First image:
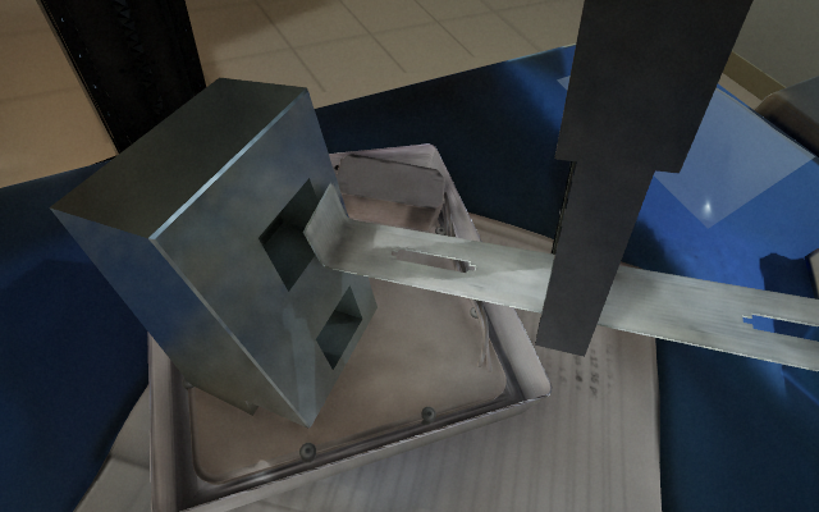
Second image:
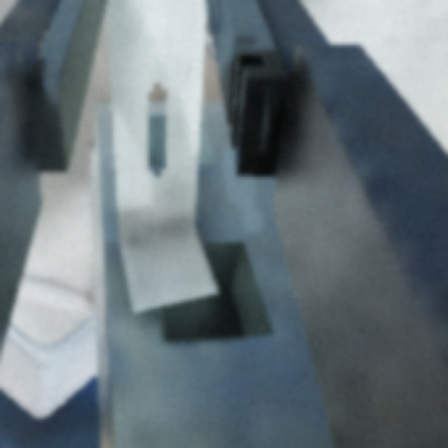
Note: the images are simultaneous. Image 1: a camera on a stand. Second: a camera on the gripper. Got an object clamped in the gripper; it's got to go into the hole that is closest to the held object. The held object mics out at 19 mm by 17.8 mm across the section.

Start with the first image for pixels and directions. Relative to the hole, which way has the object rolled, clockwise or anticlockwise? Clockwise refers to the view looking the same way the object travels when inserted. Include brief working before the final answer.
Across its leading end, its midline runs from (313, 250) to (338, 202)
Matched to the hole, that would run from (312, 248) to (339, 204)
So it's rolled about 6° anticlockwise
Answer: Anticlockwise

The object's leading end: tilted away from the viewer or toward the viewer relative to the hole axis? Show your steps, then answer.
If it were straight, the object would be seen about 58° from end-on
It's seen about 62° from end-on
Its tail end leans 62 - 58 = 4° away from the viewer, so its leading end points toward the viewer
Answer: Toward

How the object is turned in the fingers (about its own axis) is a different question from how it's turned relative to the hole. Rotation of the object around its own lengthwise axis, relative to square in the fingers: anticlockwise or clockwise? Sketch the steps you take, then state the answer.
Across its leading end, its midline runs from (313, 250) to (338, 202)
Square in the fingers, that would run from (311, 245) to (340, 207)
So it's rolled about 14° anticlockwise
Answer: Anticlockwise

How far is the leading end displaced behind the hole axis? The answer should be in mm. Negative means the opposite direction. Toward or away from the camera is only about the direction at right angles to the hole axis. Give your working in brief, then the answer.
The first image: leading end at (326, 225), hole at (298, 235)
The second image: leading end at (166, 266), hole at (207, 287)
Let g be the gap along the axis, d the offset away from the first image's camera, and s the offset downward in the first image
s ≈ -4.9 mm
In the first image it looks 7.0 mm out along the axis: 0.82 g + 0.57 d + 0.01 s = 7.0
In the second image it looks -10.0 mm across the axis (right is positive): -0.87 d + 0.49 s = -10.0
Solving: g = 2.5 mm, d = 8.7 mm
Answer: 8.7
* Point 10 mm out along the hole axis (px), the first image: (328, 243)
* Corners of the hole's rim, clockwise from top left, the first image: (309, 177), (330, 234), (288, 292), (258, 238)
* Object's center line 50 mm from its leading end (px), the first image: (490, 254)
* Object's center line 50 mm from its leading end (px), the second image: (169, 87)
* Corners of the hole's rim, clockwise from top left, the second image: (148, 246), (243, 241), (274, 334), (162, 343)
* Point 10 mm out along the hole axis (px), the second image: (213, 258)
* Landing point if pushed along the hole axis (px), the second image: (165, 273)
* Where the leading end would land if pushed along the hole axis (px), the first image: (319, 223)
